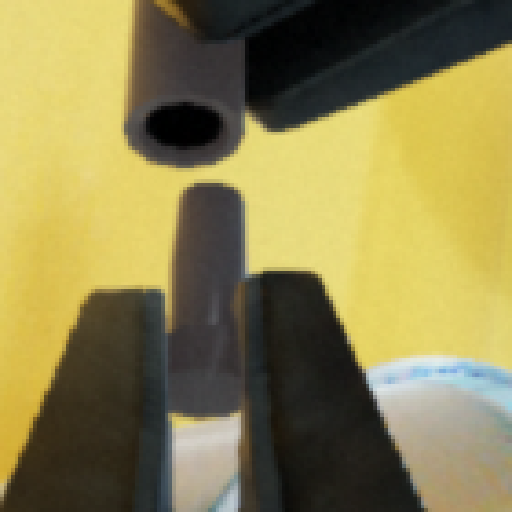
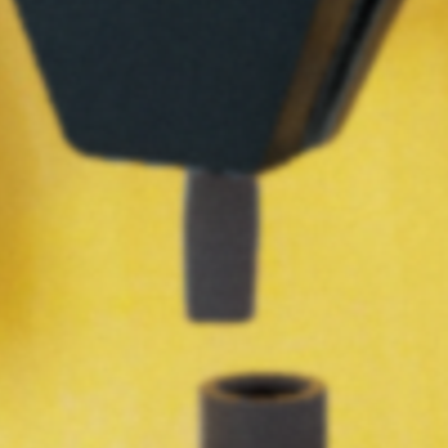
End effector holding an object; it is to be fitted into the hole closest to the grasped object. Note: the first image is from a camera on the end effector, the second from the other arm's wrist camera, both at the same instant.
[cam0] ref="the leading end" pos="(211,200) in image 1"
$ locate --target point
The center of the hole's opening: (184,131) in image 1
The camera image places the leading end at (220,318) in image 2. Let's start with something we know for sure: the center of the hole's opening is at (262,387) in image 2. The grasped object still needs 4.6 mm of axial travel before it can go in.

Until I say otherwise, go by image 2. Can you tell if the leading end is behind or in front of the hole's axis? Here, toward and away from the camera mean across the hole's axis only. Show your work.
Image 2: leading end at (220,318), hole at (262,387)
Image 1: leading end at (211,200), hole at (184,131)
Let g be the gap along the axis, d the offset away from image 2's camera, and s the offset to the right in image 2
s ≈ -2.9 mm
In image 2 it looks 4.3 mm out along the axis: 0.98 g + 0.21 d = 4.3
In image 1 it looks 2.1 mm across the axis (right is positive): -0.87 d - 0.49 s = 2.1
Solving: g = 4.6 mm, d = -0.8 mm
Answer: in front
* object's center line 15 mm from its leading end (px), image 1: (203,382)
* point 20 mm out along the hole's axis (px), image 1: (168,368)
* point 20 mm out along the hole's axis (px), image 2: (268,80)
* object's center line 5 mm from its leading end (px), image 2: (220,240)
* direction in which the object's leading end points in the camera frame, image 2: [-0.01, 1.00, -0.07]
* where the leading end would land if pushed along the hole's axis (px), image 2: (218,389)
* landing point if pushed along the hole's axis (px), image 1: (213,151)
